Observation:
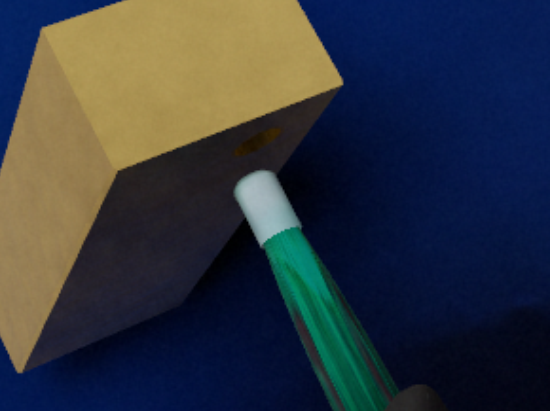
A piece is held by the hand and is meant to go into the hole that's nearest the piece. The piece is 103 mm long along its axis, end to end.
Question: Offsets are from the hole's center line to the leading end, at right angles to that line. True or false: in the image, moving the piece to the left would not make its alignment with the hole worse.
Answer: False
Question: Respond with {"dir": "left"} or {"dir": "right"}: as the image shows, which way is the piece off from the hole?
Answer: {"dir": "left"}
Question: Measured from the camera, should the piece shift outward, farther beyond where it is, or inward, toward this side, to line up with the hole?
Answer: Outward
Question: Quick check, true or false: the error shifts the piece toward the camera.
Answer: True
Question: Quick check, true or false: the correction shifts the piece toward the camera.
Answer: False
